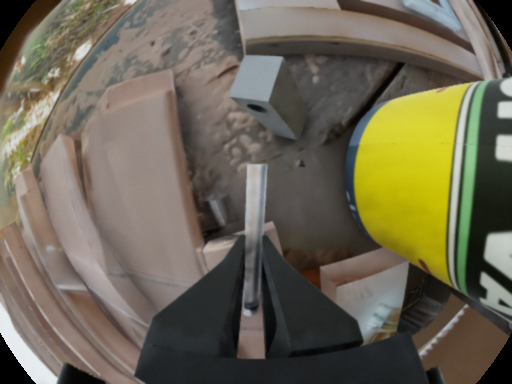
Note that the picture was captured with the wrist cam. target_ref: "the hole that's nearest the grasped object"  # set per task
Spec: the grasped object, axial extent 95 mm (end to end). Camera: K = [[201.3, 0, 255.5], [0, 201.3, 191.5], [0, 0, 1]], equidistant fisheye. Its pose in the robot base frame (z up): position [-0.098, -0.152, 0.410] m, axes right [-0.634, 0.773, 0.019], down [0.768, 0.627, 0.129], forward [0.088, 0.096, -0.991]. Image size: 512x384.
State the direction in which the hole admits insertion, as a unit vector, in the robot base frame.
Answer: [-0.92, -0.38, 0.00]

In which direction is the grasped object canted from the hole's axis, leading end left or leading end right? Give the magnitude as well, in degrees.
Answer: Left, 14.8 degrees

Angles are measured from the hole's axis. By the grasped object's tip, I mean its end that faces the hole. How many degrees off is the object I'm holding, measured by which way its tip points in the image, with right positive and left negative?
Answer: -14.8°

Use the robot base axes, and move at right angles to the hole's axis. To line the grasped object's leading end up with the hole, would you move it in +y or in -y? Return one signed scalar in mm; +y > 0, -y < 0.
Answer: -8.2

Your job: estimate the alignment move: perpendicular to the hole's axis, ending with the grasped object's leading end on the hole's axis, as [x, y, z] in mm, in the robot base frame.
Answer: [3.4, -8.2, 0.0]

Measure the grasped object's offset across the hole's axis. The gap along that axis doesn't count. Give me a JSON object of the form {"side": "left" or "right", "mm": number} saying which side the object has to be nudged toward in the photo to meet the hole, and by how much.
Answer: {"side": "left", "mm": 8.8}

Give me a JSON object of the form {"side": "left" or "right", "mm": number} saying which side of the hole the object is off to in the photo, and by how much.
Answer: {"side": "right", "mm": 8.8}

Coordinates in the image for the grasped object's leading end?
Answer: (257, 163)

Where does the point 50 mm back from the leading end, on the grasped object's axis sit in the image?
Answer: (253, 252)

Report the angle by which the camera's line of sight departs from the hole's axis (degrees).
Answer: 73.9 degrees

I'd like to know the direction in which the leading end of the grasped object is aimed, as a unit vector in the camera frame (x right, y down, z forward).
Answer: [0.04, -0.99, -0.11]

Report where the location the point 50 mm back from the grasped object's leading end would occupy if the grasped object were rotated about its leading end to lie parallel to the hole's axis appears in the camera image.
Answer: (231, 248)

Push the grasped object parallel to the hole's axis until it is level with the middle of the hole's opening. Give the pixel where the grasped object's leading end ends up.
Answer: (273, 113)
